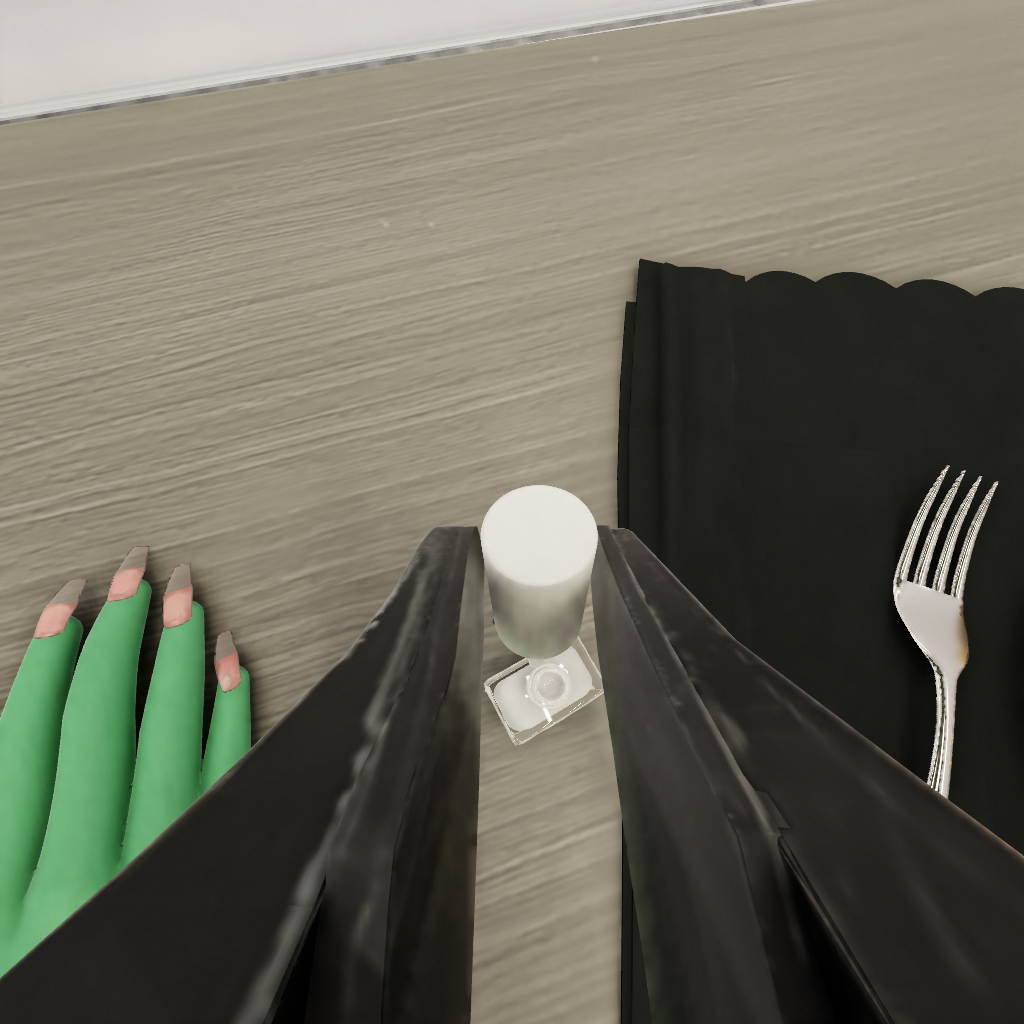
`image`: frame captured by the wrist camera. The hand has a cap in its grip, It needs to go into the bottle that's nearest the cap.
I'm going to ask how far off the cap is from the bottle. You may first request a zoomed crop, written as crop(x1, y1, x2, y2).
crop(480, 610, 600, 730)
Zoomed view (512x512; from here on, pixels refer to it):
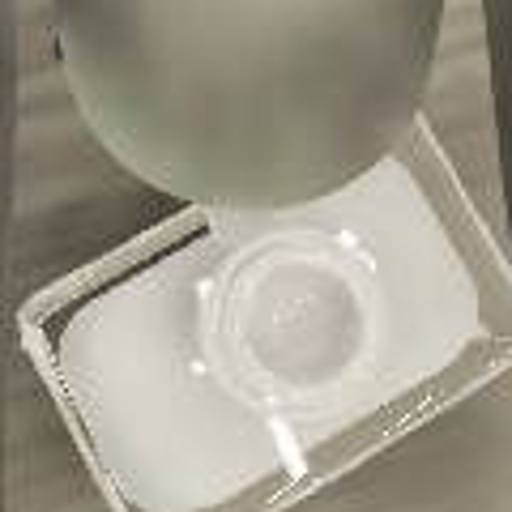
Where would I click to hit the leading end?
x=244, y=227
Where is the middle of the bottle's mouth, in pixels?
x=303, y=323
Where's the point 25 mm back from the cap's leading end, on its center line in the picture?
x=246, y=48
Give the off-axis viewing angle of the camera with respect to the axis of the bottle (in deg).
6°
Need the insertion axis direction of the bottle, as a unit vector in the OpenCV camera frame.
[-0.04, 0.32, 0.95]
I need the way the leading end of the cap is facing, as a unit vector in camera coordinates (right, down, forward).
[0.04, 0.55, 0.84]
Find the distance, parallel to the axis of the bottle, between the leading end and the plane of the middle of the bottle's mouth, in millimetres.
Unclear from nearly end-on: roughly 23 to 39 mm. A side view would settle it.
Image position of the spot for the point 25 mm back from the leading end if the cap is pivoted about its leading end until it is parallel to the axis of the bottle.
x=294, y=192
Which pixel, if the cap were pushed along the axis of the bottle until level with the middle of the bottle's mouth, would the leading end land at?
x=209, y=251
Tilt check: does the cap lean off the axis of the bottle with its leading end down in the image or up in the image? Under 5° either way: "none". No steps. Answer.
down
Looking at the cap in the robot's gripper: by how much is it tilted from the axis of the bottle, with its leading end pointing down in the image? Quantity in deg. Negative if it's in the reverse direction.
14
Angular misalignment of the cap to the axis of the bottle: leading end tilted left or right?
right
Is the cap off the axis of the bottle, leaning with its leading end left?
no
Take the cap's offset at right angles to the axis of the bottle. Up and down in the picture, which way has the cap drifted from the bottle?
Up
